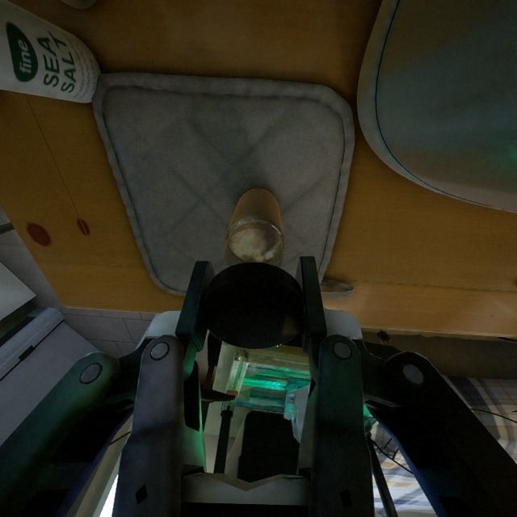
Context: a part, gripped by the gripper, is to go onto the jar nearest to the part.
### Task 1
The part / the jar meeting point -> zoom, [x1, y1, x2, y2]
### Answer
[140, 190, 310, 360]
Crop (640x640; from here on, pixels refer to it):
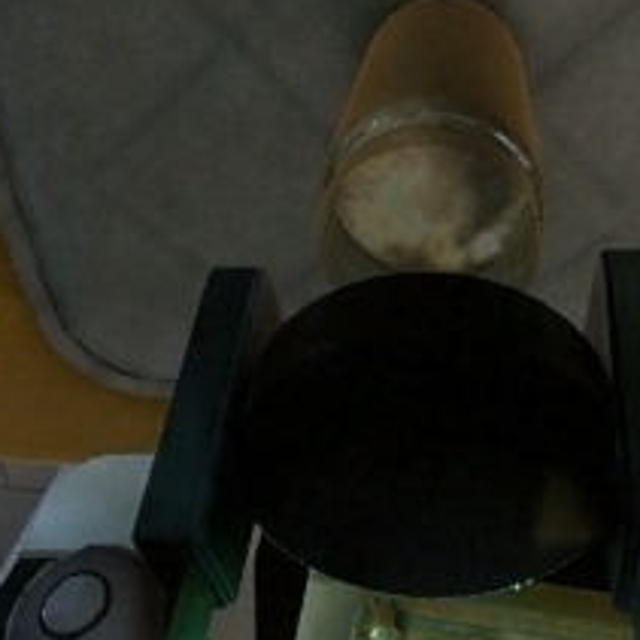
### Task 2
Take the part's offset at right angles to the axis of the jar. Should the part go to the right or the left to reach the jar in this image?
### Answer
The left
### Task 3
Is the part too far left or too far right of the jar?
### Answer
right
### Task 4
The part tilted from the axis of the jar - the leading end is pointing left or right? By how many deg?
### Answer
1° left
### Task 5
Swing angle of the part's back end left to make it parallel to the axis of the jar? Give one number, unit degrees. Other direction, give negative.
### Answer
1
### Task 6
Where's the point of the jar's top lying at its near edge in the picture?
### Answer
[437, 145]
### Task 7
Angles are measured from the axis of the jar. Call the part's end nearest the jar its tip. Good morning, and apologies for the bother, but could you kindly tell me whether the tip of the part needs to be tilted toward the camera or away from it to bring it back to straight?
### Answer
Away
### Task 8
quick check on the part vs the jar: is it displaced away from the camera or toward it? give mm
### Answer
away from the camera, 2.1 mm
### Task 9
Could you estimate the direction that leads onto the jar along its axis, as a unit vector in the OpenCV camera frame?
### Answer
[0.03, -0.52, 0.85]
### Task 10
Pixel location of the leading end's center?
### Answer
[431, 415]
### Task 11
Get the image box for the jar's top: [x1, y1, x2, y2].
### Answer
[317, 145, 541, 338]
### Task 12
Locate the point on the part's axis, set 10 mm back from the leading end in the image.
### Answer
[427, 481]
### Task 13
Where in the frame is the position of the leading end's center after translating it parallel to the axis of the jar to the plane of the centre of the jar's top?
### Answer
[442, 262]
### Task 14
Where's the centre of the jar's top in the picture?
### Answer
[428, 249]
